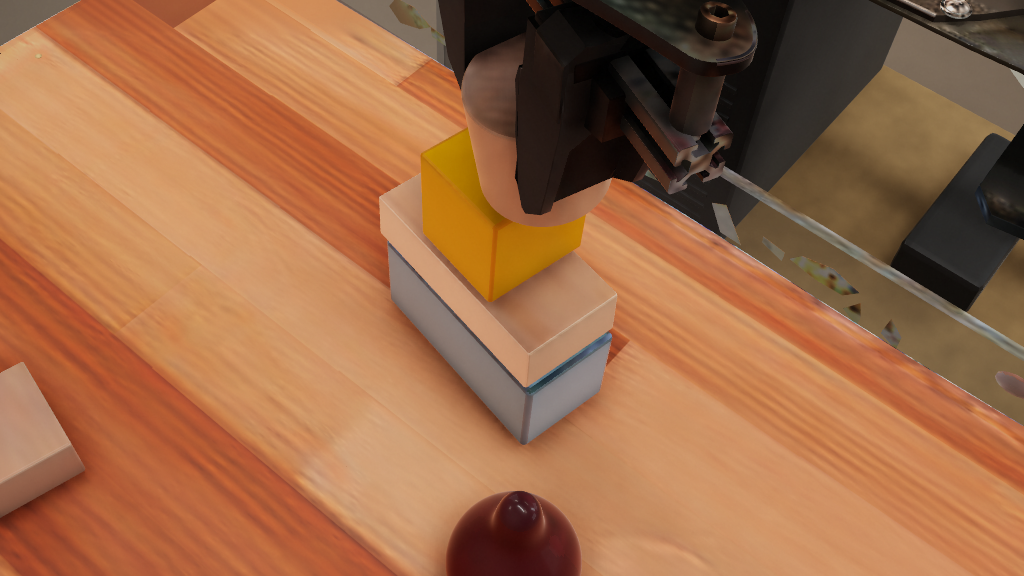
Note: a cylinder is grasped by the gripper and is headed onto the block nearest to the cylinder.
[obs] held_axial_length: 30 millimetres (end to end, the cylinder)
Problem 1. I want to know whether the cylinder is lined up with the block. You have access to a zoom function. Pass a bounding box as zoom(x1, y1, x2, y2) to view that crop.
zoom(290, 0, 780, 490)
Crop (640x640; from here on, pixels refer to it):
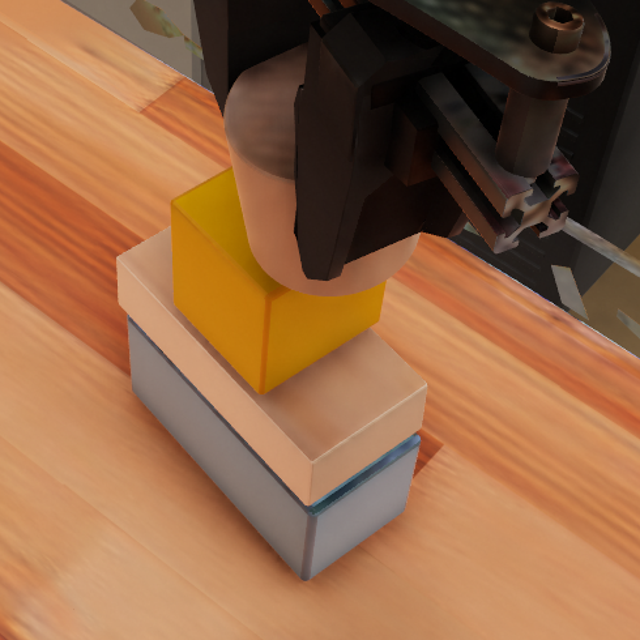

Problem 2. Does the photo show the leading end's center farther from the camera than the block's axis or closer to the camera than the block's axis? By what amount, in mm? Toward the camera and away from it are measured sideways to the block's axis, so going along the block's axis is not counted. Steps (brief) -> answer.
Leading end at (334, 226), block at (283, 209)
Gap along the axis ≈ 5.4 mm
Pushed straight on, it lands at (332, 247)
Its miss has a component of 33.4 px closer to the camera
Scale that way ≈ 4.39 px/mm
Offset = 33.4 / 4.39 = 7.6 mm
=> 7.6 mm closer

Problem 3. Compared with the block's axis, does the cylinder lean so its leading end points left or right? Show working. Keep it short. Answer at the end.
Leading end at (334, 226)
10 mm back along its center line: (329, 189)
If it were straight, that would be at (338, 185)
The difference has a component of 8.8 px left
At about 6.15 px/mm, that's 8.8 / 6.15 = 1.4 mm
Its tail end leans asin(1.4 / 10) = 8° that way, so its leading end points right
=> Right

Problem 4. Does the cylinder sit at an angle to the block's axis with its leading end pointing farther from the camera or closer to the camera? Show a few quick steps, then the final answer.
If it were straight, the cylinder would be seen about 41° from end-on
It's seen about 37° from end-on
Its tail end leans 41 - 37 = 4° closer to the camera, so its leading end points farther from the camera
=> Farther
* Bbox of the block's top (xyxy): [166, 125, 400, 300]
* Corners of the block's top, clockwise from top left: (166, 198), (297, 125), (400, 220), (268, 300)
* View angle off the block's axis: 42°
